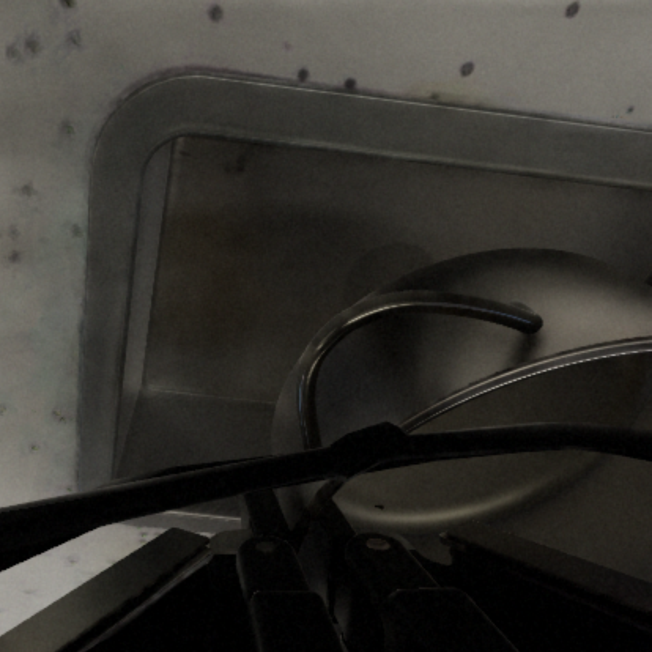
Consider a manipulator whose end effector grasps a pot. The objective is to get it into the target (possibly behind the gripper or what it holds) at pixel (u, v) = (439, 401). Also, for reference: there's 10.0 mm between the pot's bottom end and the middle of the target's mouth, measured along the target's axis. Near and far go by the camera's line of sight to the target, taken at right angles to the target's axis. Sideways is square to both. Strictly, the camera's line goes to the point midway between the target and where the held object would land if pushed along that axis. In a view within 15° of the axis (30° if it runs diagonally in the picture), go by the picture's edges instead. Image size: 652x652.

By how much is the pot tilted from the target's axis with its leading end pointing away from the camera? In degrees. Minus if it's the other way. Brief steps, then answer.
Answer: Leading end at (446, 403)
50 mm back along its center line: (525, 523)
If it were straight, that would be at (512, 531)
The difference has a component of 3.4 px toward the camera
At about 2.15 px/mm, that's 3.4 / 2.15 = 1.6 mm
Its tail end leans asin(1.6 / 50) = 2° that way, so its leading end points away from the camera
Answer: 2
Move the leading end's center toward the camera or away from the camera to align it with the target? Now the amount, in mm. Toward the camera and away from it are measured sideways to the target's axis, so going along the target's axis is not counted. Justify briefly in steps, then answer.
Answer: Leading end at (446, 403), target at (439, 401)
Gap along the axis ≈ 10.0 mm
Pushed straight in, it lands at (436, 384)
Its miss has a component of 17.4 px toward the camera
Scale that way ≈ 2.02 px/mm
Offset = 17.4 / 2.02 = 8.6 mm
Answer: 8.6 mm away
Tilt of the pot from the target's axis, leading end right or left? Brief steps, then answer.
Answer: Leading end at (446, 403)
50 mm back along its center line: (525, 523)
If it were straight, that would be at (512, 531)
The difference has a component of 15.3 px right
At about 4.24 px/mm, that's 15.3 / 4.24 = 3.6 mm
Its tail end leans asin(3.6 / 50) = 4° that way, so its leading end points left
Answer: left
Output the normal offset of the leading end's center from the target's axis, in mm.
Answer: 8.7
